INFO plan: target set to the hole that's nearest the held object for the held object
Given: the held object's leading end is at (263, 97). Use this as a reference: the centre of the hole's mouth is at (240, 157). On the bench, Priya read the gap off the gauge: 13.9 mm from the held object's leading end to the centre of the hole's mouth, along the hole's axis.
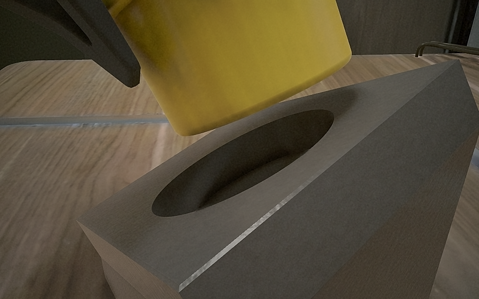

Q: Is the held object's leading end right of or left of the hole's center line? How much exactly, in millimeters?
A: Right, 17 mm

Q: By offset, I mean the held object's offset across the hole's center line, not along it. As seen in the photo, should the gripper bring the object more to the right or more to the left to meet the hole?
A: It should bring it more to the left.

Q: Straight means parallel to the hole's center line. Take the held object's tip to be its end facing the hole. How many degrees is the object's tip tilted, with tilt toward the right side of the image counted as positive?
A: -3°

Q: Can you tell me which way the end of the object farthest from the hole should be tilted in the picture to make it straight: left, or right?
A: Left

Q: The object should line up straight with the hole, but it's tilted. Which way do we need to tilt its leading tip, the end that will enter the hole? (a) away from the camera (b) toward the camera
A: a

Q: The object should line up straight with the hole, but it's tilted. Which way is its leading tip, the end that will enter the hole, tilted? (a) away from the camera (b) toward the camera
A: b

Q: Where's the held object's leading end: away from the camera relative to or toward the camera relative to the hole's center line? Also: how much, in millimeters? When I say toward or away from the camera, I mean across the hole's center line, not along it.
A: Away, 8 mm

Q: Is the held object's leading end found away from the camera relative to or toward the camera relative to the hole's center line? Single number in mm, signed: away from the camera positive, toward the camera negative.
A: 8
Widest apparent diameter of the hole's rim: 205 px
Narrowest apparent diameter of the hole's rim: 50 px
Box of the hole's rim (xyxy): [151, 109, 334, 216]
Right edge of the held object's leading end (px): (348, 58)
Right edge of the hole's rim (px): (329, 111)
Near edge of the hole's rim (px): (247, 189)
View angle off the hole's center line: 76°
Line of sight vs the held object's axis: 84°
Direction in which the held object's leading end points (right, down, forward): [0.41, 0.89, 0.20]
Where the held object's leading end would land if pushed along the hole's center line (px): (280, 130)
